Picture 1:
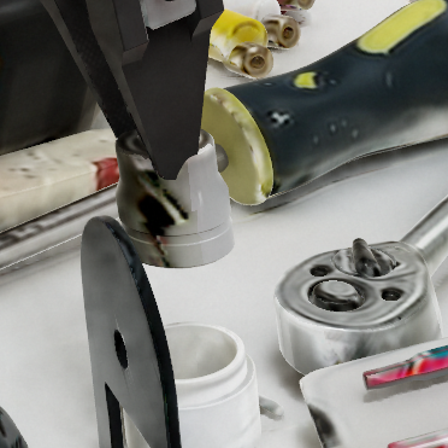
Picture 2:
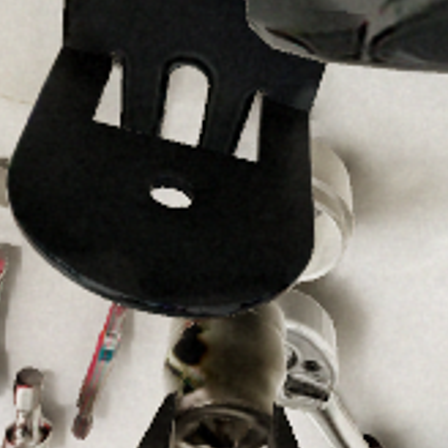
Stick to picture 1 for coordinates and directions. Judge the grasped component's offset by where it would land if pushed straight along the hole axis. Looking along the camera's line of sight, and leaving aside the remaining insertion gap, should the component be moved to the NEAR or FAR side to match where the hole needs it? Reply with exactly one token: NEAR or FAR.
FAR
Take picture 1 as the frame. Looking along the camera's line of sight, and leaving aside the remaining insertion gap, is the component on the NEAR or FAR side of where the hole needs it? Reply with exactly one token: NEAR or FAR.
NEAR
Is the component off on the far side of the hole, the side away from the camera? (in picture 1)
No
